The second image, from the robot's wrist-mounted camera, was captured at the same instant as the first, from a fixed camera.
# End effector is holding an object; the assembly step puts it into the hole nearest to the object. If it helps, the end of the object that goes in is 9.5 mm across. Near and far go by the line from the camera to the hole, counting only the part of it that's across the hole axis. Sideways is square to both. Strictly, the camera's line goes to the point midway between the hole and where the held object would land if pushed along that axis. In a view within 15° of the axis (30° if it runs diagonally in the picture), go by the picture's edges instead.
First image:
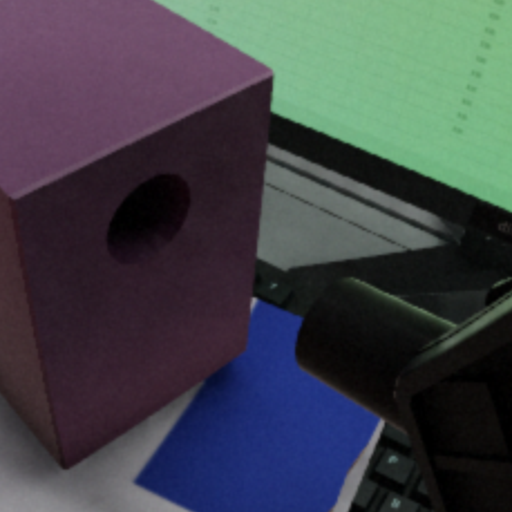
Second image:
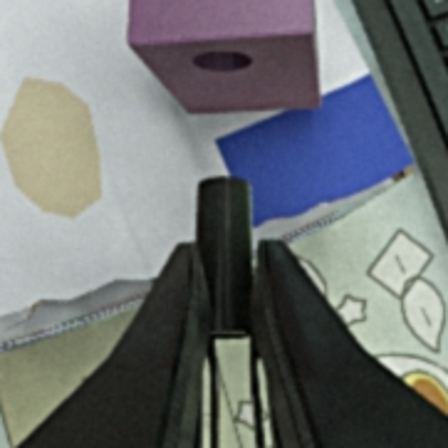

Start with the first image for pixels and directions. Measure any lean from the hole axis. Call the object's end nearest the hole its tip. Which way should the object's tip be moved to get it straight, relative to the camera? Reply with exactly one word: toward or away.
toward

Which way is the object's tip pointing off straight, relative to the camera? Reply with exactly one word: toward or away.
away

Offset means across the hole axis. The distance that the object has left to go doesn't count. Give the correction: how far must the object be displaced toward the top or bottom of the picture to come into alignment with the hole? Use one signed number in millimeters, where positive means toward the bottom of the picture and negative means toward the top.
+3.0 mm

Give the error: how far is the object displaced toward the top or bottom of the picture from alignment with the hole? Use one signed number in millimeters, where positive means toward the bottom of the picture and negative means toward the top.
-3.0 mm

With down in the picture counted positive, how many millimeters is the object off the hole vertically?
-3.0 mm

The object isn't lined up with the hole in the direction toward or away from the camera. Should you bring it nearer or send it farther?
Farther

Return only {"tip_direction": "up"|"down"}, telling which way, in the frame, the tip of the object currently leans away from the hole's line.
{"tip_direction": "down"}
